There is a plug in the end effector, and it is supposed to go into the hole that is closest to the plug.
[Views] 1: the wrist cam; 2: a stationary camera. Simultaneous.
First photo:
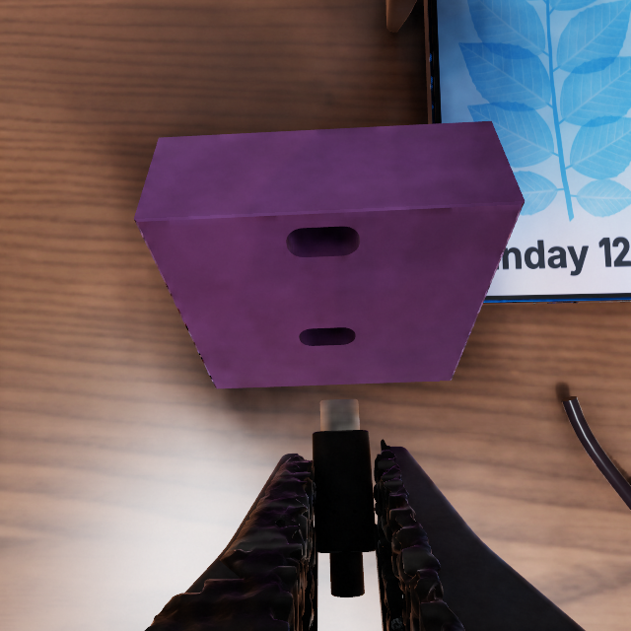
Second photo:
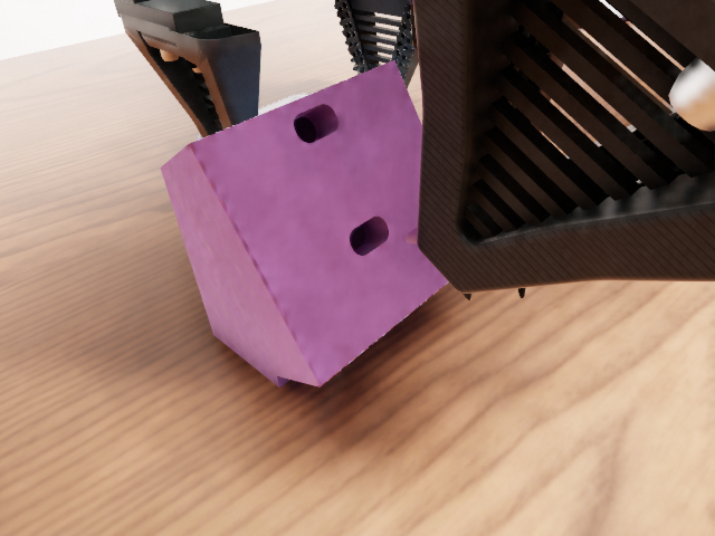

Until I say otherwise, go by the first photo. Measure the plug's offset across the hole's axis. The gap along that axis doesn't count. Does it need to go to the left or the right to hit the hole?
left
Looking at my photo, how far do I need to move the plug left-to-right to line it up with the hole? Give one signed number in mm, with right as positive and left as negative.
-2.0 mm
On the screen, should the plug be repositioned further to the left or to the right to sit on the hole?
It should be repositioned further to the left.
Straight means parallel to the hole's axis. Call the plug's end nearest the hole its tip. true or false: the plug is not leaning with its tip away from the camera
true
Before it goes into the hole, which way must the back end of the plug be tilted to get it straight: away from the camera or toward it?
The back end must be tilted 15° toward the camera.
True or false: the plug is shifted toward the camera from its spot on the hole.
False
